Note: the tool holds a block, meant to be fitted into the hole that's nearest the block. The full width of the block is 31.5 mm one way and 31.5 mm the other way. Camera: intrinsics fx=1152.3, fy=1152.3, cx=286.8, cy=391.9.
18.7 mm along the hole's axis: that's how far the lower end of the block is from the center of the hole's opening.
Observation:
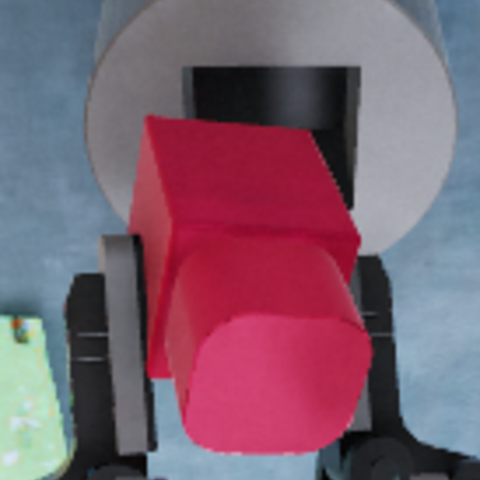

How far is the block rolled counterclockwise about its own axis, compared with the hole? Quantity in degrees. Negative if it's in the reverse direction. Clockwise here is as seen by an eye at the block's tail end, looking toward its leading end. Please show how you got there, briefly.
Across its leading end, its midline runs from x=133, y=189 to x=294, y=203
Matched to the hole, that would run from x=132, y=206 to x=296, y=187
So it's rolled about 13° clockwise
So: -13
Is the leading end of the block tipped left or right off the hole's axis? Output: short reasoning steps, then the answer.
Leading end at x=215, y=196
50 mm back along its center line: x=267, y=357
If it were straight, that would be at x=208, y=384
The difference has a component of 58.7 px right
At about 6.29 px/mm, that's 58.7 / 6.29 = 9.3 mm
Its tail end leans asin(9.3 / 50) = 11° that way, so its leading end points left
So: Left
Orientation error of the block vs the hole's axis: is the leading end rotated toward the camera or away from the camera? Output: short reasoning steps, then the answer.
Leading end at x=215, y=196
50 mm back along its center line: x=267, y=357
If it were straight, that would be at x=208, y=384
The difference has a component of 22.1 px toward the camera
At about 4.45 px/mm, that's 22.1 / 4.45 = 5.0 mm
Its tail end leans asin(5.0 / 50) = 6° that way, so its leading end points away from the camera
So: Away
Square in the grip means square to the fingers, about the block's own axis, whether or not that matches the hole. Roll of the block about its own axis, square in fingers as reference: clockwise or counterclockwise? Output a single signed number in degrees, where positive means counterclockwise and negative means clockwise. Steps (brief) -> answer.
Across its leading end, its midline runs from x=133, y=189 to x=294, y=203
Square in the fingers, that would run from x=132, y=201 to x=295, y=192
So it's rolled about 9° clockwise
So: -9
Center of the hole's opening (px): x=271, y=142
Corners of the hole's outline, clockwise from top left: x=180, y=66, x=361, y=65, x=353, y=211, x=190, y=212
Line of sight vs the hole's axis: 34°
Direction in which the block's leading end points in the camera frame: [-0.21, -0.63, 0.74]
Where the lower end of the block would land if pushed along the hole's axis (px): x=217, y=141
